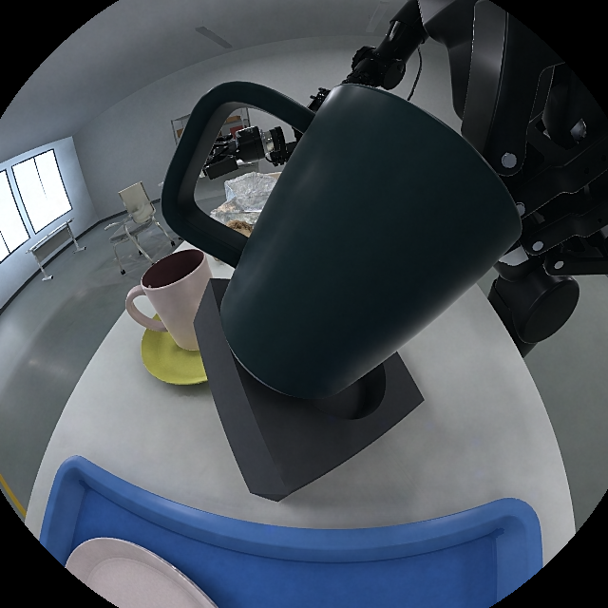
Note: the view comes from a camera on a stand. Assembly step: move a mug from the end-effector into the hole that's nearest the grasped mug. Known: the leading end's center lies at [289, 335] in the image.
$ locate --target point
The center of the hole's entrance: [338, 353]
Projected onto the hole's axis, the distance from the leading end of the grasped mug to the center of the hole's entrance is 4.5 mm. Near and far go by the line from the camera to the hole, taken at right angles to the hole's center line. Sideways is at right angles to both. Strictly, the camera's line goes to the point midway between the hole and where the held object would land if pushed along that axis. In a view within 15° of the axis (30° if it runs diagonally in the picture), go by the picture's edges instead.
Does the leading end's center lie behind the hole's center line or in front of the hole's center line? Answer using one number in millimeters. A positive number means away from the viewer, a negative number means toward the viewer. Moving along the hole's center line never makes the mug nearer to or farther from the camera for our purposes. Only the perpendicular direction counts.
-24.5
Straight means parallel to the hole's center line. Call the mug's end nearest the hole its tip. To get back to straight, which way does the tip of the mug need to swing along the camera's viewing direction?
Away from the camera
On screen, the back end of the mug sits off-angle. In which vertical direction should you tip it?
Down
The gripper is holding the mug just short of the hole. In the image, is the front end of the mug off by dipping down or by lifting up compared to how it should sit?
down
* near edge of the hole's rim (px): [300, 393]
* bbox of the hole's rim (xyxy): [276, 299, 385, 419]
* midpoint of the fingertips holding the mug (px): [438, 256]
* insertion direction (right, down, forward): [-0.52, 0.61, 0.60]
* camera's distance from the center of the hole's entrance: 14.5 cm
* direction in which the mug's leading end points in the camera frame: [-0.52, 0.67, 0.53]
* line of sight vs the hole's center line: 51°
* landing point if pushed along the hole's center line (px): [284, 339]
